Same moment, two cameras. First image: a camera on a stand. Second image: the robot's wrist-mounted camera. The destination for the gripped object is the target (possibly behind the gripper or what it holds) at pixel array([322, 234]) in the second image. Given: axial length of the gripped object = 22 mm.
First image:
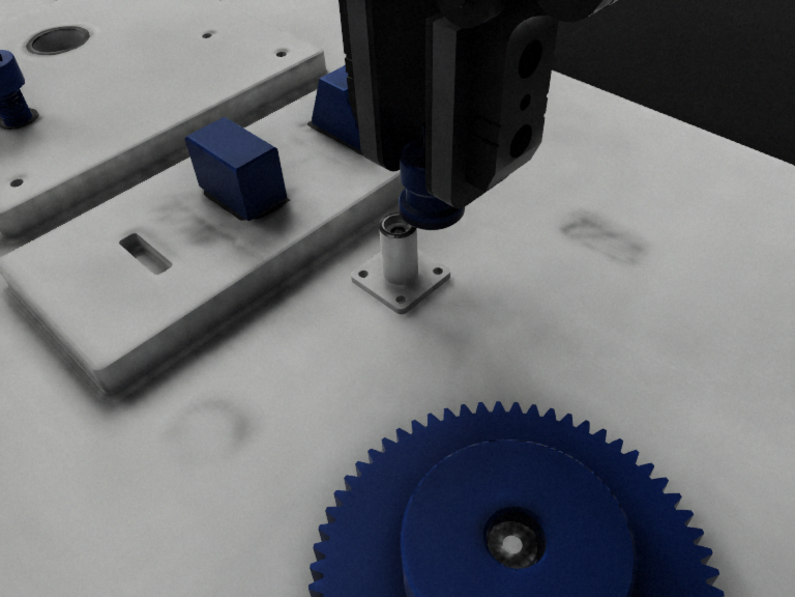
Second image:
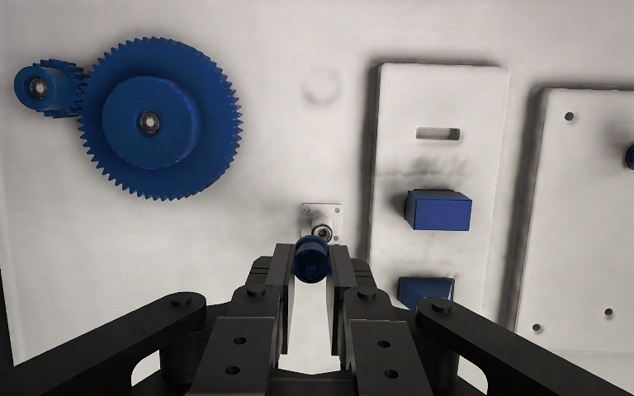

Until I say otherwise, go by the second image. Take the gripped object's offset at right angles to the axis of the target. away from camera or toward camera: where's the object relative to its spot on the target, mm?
away from camera, 7 mm
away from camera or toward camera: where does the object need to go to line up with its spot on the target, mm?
toward camera, 7 mm
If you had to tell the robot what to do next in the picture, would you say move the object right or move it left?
I'd say move it right.
